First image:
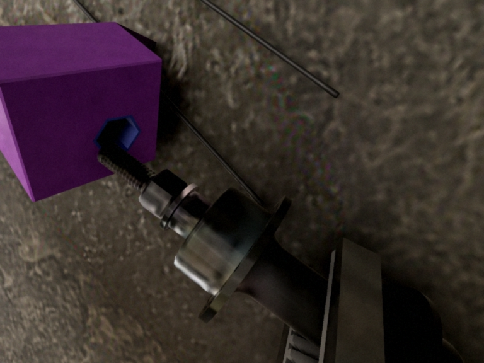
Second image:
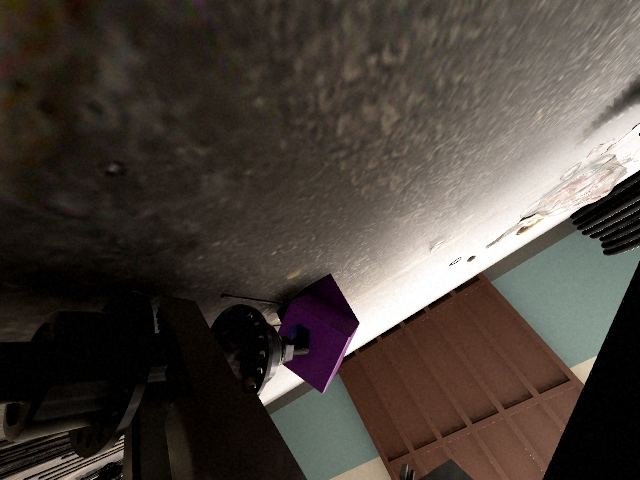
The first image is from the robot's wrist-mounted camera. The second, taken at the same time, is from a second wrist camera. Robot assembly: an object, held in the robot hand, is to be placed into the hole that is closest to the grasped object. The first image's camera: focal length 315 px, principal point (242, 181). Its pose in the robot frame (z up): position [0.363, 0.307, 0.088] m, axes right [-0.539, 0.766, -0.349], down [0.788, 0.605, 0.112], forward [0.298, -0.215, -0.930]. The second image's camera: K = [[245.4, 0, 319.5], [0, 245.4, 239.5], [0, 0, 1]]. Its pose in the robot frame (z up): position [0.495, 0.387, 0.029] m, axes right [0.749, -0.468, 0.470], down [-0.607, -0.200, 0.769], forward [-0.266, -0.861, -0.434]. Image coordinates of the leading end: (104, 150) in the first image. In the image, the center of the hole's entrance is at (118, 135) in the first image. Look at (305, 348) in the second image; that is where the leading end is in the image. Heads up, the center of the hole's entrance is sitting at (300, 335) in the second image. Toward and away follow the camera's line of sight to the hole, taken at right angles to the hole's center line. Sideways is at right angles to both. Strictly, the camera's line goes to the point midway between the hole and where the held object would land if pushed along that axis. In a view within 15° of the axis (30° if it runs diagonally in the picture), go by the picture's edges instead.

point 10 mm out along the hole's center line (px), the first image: (134, 153)
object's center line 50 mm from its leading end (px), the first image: (235, 247)
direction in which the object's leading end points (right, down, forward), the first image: [-0.81, -0.58, 0.08]
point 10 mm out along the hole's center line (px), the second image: (293, 341)
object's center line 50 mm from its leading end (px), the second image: (241, 353)
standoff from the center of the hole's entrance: 6.6 mm
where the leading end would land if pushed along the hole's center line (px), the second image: (309, 344)
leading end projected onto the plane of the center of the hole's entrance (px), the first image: (94, 138)

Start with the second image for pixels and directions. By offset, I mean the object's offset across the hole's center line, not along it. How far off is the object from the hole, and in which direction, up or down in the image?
7.9 mm down

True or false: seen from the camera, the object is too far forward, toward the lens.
True

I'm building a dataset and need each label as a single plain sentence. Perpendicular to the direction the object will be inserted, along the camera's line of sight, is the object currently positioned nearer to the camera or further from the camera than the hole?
It is positioned nearer to the camera.

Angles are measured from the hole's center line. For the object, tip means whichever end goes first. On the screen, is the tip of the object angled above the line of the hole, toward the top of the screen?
No

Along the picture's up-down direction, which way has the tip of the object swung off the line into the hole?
Downward

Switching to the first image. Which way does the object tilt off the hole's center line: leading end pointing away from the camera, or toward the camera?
toward

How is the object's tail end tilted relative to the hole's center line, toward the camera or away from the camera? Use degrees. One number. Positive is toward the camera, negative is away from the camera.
-17

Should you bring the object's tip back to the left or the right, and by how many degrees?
The right, 11°
